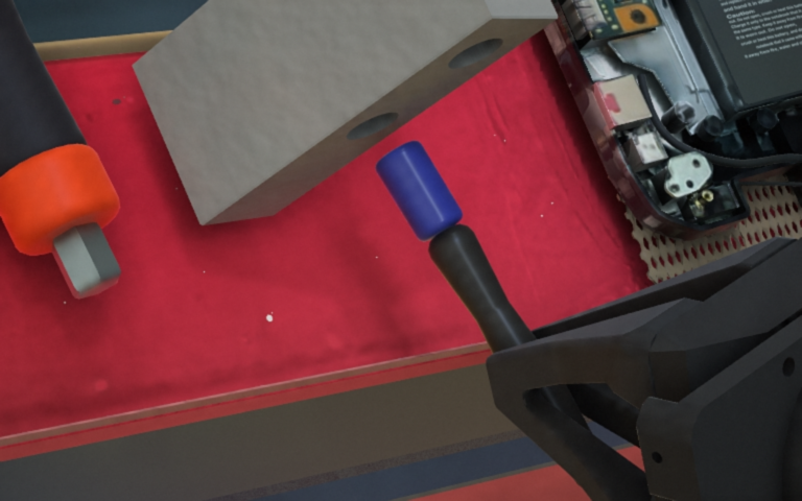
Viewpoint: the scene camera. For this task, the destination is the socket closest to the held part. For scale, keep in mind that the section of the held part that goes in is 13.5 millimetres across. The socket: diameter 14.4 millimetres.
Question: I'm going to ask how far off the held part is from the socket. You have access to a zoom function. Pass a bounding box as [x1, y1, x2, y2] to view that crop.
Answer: [310, 70, 550, 310]
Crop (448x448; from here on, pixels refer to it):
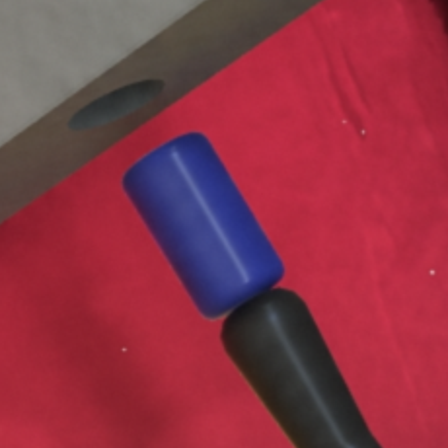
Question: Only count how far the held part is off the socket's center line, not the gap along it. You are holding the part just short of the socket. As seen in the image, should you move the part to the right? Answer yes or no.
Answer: No
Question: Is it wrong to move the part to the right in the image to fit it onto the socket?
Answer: Yes
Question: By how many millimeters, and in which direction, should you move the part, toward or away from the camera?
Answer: 4 mm toward the camera
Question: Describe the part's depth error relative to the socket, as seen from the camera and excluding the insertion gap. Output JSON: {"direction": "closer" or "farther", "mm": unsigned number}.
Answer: {"direction": "farther", "mm": 4}
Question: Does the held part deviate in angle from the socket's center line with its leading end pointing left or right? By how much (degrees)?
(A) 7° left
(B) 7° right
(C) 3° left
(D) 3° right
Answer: A
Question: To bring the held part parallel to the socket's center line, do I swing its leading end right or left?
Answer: right
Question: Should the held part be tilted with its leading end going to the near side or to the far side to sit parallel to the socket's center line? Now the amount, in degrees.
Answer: far side, 6°
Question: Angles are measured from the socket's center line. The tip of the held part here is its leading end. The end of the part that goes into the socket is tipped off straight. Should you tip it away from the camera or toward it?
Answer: away
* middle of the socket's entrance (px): (116, 104)
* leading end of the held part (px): (157, 152)
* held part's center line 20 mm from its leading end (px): (235, 276)
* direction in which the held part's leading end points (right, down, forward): [-0.52, -0.85, 0.08]
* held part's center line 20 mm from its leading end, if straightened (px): (218, 283)
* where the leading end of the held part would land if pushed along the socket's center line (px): (135, 104)
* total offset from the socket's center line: 5 mm
